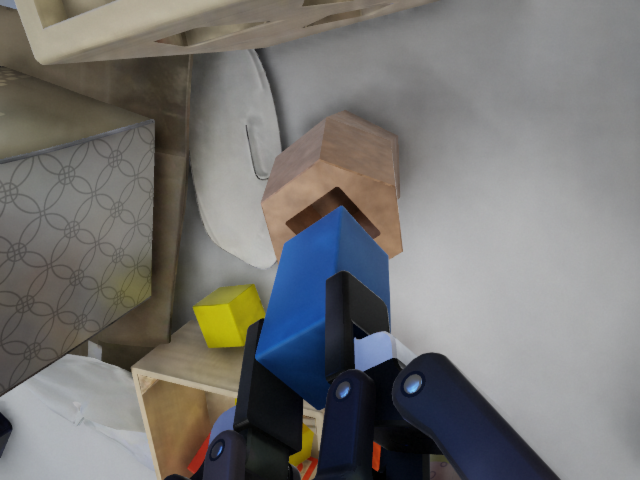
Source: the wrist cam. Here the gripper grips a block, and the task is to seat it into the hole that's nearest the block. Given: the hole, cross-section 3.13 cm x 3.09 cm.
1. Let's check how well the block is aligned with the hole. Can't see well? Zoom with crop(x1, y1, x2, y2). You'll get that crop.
crop(250, 70, 490, 310)
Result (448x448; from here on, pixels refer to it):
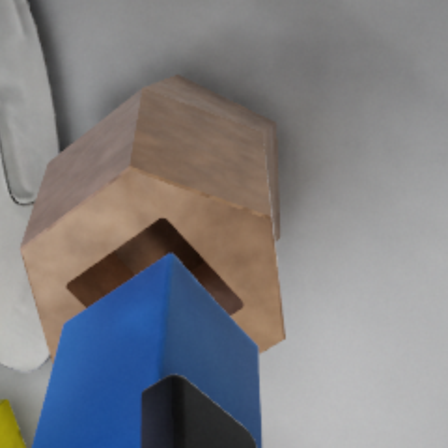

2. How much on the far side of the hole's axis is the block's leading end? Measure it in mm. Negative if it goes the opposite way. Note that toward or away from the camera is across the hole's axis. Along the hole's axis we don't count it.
-8.9

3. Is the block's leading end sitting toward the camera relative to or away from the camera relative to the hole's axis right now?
toward

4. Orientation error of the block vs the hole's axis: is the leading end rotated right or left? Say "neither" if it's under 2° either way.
neither

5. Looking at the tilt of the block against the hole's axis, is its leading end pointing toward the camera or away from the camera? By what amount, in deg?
toward, 0.9°

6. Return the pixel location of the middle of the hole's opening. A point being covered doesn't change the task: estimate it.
(155, 295)

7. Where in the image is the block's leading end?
(161, 335)

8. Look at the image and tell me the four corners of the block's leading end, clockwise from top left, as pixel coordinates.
(61, 323), (171, 249), (261, 347), (152, 411)

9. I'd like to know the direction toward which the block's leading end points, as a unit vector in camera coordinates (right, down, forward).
[0.08, -0.57, 0.82]

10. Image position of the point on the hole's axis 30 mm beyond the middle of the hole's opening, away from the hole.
(148, 372)

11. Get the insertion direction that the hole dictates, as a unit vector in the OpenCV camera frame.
[0.07, -0.56, 0.82]

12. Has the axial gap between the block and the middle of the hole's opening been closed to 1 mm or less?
no

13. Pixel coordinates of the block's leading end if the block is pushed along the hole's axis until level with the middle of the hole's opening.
(166, 264)

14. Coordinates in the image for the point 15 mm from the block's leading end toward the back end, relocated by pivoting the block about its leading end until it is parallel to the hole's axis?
(157, 379)

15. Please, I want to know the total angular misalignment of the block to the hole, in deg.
1.1°
